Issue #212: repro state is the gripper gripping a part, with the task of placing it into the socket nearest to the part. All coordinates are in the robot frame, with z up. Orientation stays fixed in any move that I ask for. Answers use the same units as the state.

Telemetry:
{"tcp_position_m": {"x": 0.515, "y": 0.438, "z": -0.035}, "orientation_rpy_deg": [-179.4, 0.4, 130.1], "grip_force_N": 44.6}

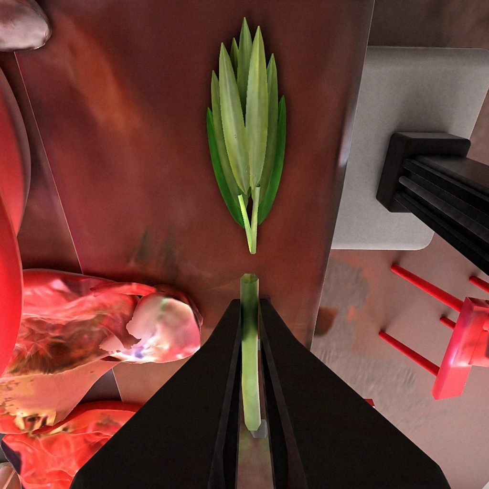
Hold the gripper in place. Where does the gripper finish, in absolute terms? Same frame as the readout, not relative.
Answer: {"x": 0.515, "y": 0.438, "z": -0.035}
